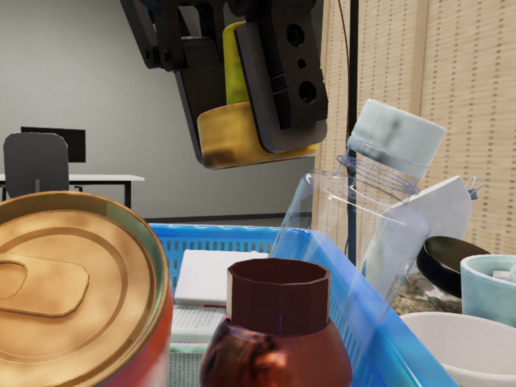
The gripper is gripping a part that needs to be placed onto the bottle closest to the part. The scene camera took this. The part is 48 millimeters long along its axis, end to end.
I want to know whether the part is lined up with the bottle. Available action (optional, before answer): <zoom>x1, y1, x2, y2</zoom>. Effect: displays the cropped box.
<zoom>130, 80, 390, 340</zoom>
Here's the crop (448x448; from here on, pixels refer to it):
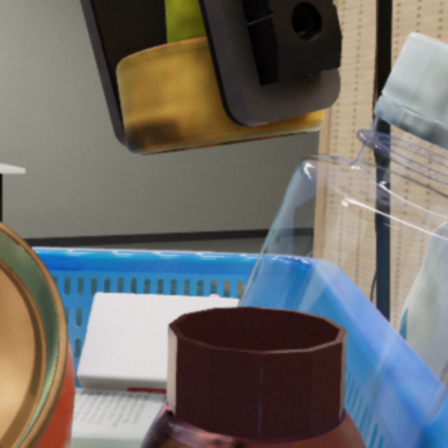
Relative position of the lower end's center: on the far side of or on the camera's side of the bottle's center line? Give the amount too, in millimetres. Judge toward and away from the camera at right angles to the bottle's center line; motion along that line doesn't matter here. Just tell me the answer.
9 mm to the far side
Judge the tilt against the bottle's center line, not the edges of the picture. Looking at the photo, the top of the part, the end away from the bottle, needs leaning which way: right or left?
right
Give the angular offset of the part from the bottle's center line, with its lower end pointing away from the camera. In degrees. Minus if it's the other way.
-1
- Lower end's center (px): [226, 143]
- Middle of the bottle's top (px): [257, 326]
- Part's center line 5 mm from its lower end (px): [223, 119]
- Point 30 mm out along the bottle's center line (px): [262, 175]
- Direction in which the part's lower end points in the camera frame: [0.14, 0.99, 0.05]
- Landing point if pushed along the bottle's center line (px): [222, 314]
